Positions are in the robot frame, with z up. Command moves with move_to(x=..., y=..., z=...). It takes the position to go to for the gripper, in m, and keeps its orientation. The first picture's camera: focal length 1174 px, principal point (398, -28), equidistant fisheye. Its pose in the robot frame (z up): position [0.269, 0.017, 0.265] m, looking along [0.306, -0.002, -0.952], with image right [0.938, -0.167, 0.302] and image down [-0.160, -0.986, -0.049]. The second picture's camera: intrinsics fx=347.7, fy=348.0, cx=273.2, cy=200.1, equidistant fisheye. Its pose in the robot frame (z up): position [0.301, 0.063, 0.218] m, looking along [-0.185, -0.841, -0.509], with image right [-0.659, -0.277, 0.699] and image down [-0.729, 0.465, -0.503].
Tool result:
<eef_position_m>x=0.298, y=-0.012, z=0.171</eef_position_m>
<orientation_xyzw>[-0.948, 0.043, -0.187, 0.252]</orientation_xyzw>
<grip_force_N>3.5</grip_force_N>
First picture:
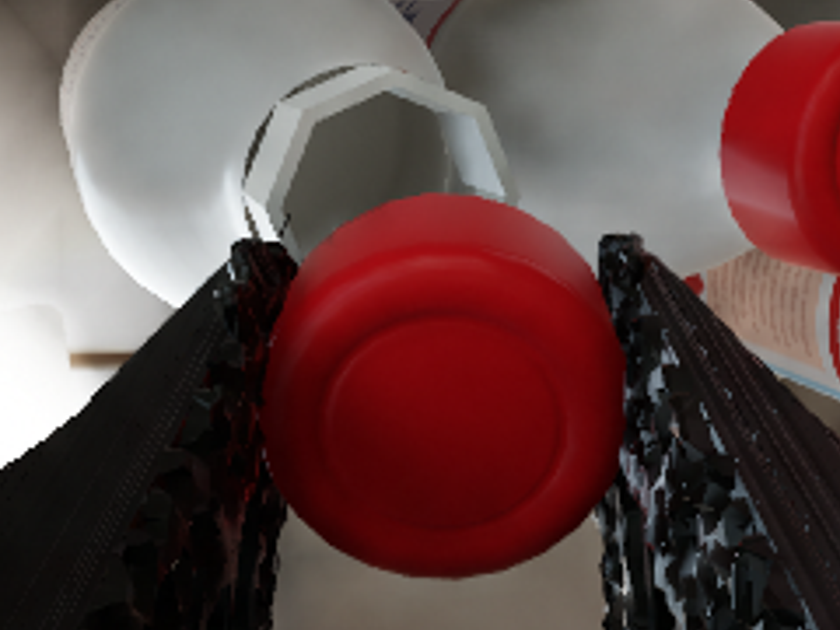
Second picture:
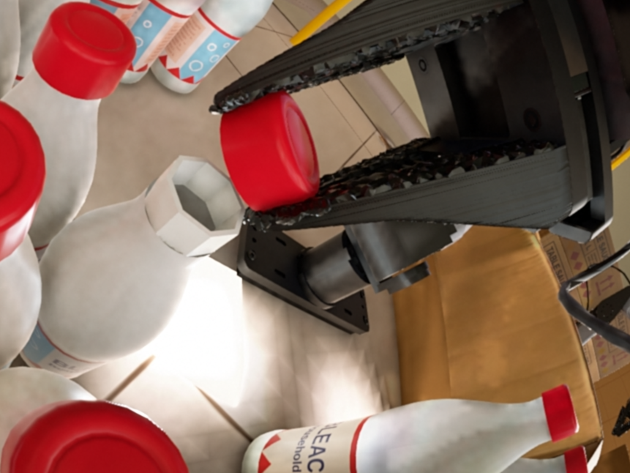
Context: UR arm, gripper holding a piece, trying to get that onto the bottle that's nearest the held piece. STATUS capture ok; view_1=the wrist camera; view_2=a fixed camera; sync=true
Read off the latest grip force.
3.5 N
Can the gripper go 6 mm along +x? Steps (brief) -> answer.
Now at x=0.298, y=-0.012, z=0.171
Move by x=0.006, y=0.000, z=0.000
x: 0.298 + 0.006 = 0.304
y: -0.012 + 0.000 = -0.012
z: 0.171 + 0.000 = 0.171
=> move_to(x=0.304, y=-0.012, z=0.171)
